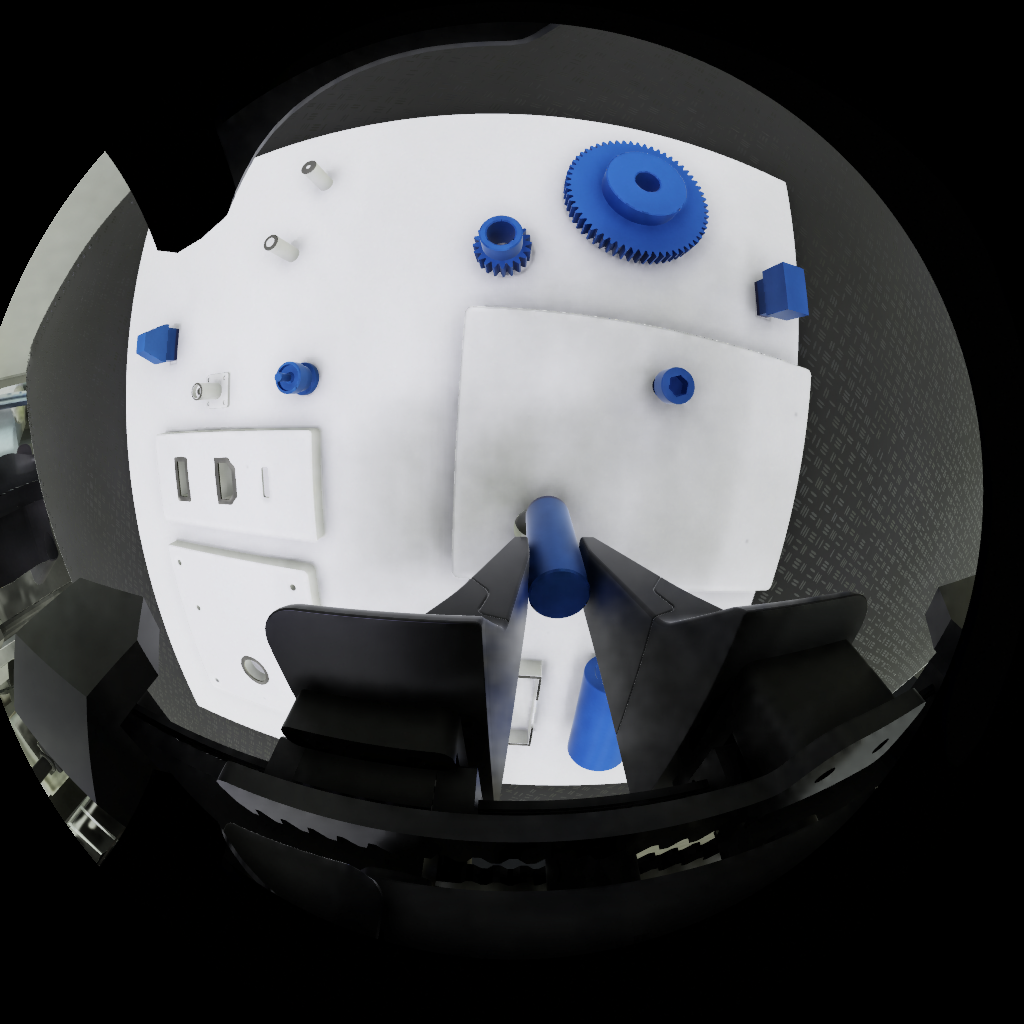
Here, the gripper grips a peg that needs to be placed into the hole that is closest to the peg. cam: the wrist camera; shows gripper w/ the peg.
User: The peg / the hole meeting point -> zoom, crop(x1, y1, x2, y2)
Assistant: crop(460, 420, 670, 630)
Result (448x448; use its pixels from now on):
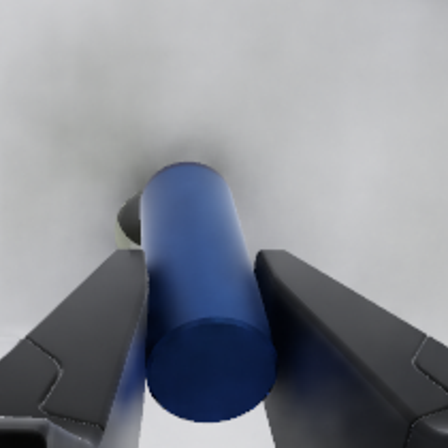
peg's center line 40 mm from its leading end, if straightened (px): (207, 293)
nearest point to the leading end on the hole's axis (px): (162, 239)

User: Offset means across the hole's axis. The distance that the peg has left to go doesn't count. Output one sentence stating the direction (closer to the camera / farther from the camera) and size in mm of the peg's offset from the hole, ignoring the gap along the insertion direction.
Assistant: The peg is 6 mm closer to the camera.

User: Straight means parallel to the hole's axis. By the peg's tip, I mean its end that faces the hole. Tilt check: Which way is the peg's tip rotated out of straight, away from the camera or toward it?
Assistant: The tip is rotated 8° toward the camera.

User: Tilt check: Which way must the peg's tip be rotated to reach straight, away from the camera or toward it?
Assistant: The tip must be rotated 8° away from the camera.
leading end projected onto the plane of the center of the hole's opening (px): (184, 196)

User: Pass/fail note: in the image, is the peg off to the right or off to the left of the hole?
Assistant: Off to the right

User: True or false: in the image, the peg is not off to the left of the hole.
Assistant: True
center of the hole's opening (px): (161, 231)
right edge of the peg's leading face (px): (231, 195)
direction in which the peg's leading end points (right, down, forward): [0.02, -0.41, 0.91]
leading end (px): (186, 203)
